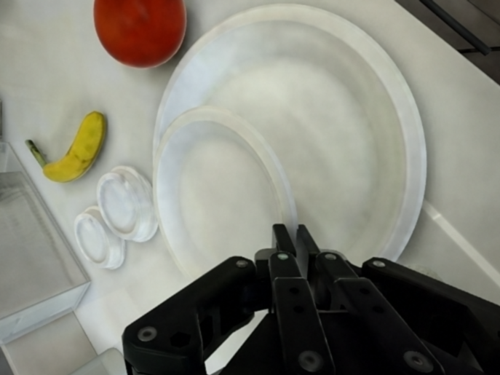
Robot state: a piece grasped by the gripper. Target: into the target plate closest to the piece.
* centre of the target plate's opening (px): (249, 177)
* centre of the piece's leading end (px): (219, 211)
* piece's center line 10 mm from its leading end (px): (209, 214)
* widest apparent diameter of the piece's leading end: 149 px
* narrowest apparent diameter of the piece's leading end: 99 px
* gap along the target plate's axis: 18.5 mm
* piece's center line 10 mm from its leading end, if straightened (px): (211, 214)
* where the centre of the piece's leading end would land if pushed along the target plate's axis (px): (233, 206)
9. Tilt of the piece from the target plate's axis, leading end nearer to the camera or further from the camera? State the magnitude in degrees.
nearer, 9°
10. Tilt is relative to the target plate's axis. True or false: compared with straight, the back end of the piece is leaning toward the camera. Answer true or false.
false
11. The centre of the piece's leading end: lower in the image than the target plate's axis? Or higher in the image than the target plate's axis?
lower
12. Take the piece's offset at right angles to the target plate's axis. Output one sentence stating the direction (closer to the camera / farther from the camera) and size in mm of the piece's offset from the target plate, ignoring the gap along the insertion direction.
The piece is 22.6 mm farther from the camera.
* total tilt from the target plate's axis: 9°
